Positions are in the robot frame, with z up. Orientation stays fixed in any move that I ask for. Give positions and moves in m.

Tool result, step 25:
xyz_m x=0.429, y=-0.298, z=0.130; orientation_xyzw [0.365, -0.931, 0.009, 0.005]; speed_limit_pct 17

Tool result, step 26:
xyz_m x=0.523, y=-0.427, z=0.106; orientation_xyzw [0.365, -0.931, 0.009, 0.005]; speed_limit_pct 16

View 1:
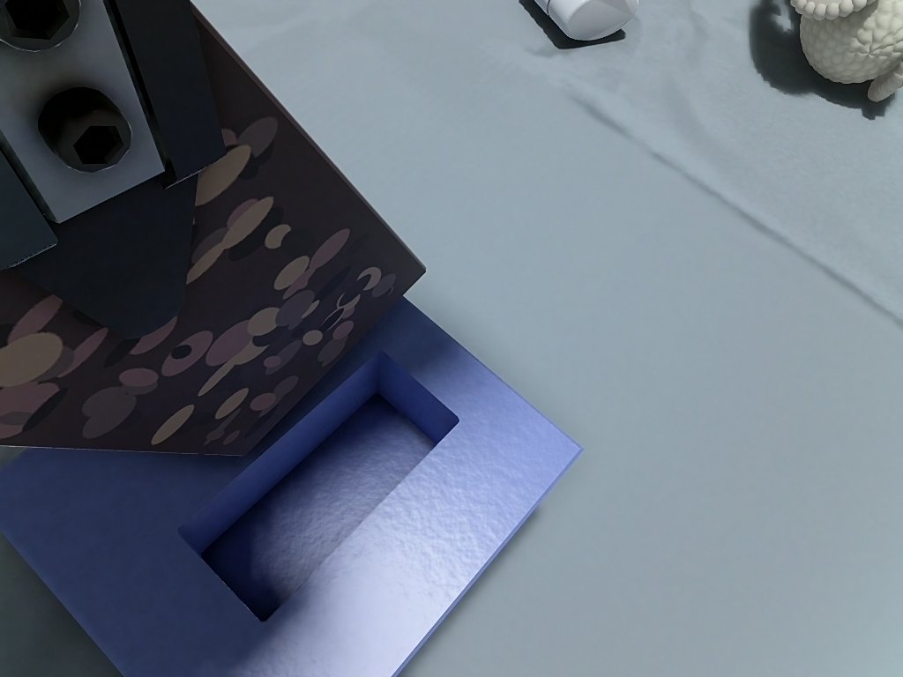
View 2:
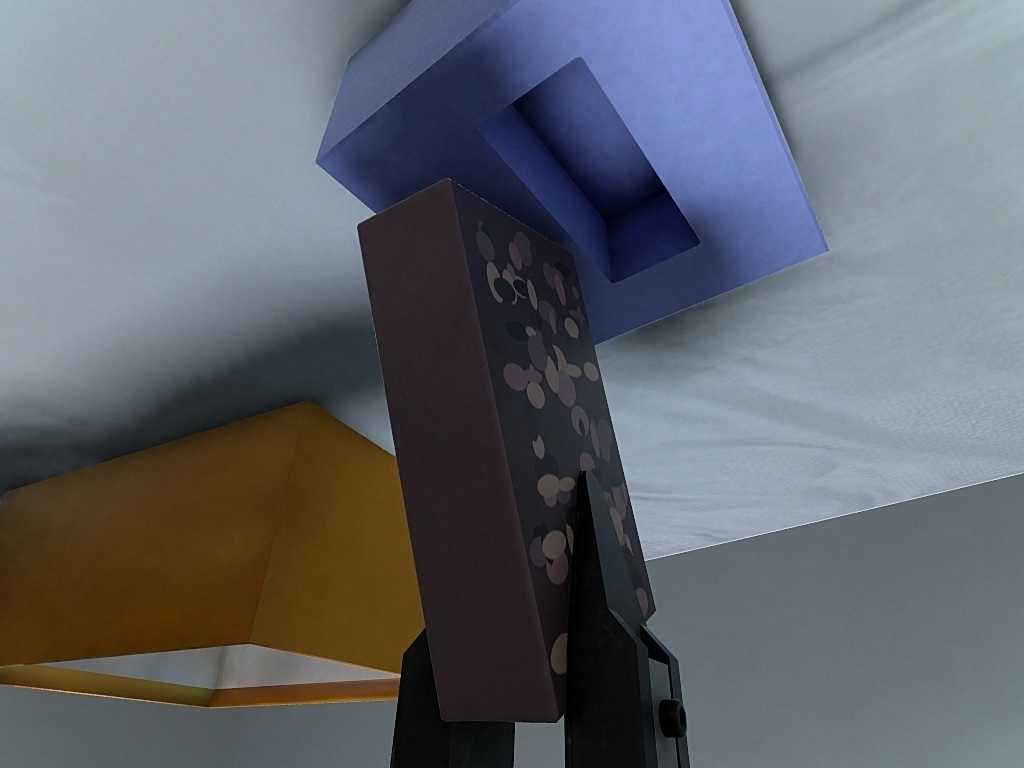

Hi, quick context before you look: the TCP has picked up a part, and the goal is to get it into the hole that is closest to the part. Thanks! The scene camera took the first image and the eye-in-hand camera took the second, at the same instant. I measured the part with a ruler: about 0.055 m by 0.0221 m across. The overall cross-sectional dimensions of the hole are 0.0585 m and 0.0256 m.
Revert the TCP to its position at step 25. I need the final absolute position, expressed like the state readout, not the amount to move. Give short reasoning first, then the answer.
Now at x=0.523, y=-0.427, z=0.106
Move by x=-0.094, y=0.129, z=0.024
x: 0.523 - 0.094 = 0.429
y: -0.427 + 0.129 = -0.298
z: 0.106 + 0.024 = 0.130
Final answer: x=0.429, y=-0.298, z=0.130

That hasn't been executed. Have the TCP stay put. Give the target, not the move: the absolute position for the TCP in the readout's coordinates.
x=0.523, y=-0.427, z=0.106

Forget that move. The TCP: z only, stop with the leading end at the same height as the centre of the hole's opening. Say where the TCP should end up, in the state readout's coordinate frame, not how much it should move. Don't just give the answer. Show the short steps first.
Now at x=0.523, y=-0.427, z=0.106
Move by x=0.000, y=0.000, z=-0.015
x: 0.523 + 0.000 = 0.523
y: -0.427 + 0.000 = -0.427
z: 0.106 - 0.015 = 0.091
Final answer: x=0.523, y=-0.427, z=0.091
